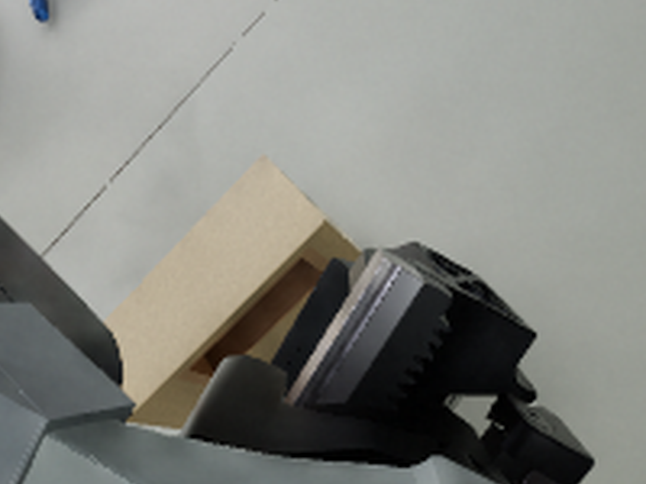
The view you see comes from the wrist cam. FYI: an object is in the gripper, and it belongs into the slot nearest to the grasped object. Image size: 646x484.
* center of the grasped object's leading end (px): (297, 343)
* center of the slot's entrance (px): (257, 321)
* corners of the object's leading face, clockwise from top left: (331, 256), (361, 262), (269, 415), (233, 425)
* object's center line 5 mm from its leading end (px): (310, 354)
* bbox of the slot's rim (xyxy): [188, 257, 325, 378]
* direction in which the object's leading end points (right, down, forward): [-0.71, -0.56, 0.42]
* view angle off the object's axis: 67°
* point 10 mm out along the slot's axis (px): (272, 341)
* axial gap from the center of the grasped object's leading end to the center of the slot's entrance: 33.2 mm
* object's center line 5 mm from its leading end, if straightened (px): (307, 356)
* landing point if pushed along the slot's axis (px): (239, 268)
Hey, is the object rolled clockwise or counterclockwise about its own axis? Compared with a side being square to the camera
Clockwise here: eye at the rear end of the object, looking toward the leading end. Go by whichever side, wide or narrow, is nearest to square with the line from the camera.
counterclockwise
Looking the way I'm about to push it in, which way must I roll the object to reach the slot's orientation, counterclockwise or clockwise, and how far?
Clockwise, 13°.
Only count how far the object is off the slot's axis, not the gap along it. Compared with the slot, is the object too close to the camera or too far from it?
Too close
